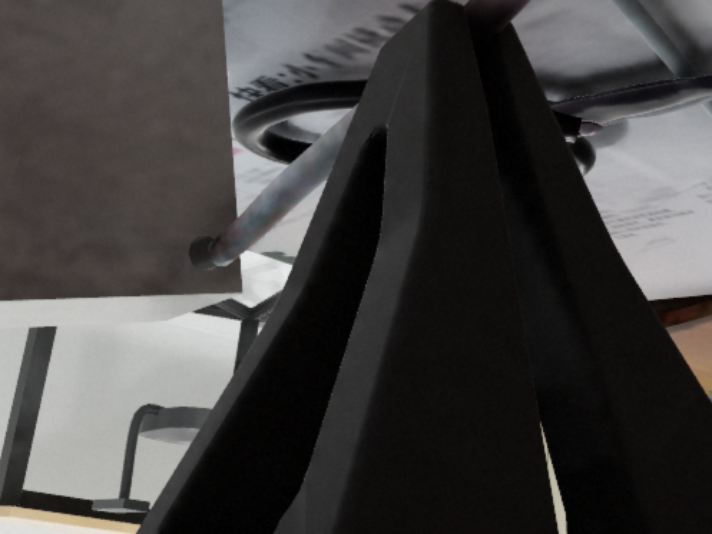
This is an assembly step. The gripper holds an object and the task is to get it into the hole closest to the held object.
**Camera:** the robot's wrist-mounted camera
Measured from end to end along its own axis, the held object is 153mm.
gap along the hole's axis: 6.0 mm
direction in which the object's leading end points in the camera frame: [-0.44, 0.43, 0.79]

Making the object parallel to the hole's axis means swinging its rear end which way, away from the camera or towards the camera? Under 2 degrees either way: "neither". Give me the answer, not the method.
neither
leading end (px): x=220, y=252

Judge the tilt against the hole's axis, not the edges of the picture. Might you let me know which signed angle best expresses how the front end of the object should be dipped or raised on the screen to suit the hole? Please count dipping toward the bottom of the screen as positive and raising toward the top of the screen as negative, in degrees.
-9°
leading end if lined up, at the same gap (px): x=220, y=246
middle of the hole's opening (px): x=205, y=253

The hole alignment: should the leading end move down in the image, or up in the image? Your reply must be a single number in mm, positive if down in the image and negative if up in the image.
-0.9

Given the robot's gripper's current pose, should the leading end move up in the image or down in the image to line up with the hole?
up
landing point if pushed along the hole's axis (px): x=205, y=259
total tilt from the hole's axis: 9 degrees
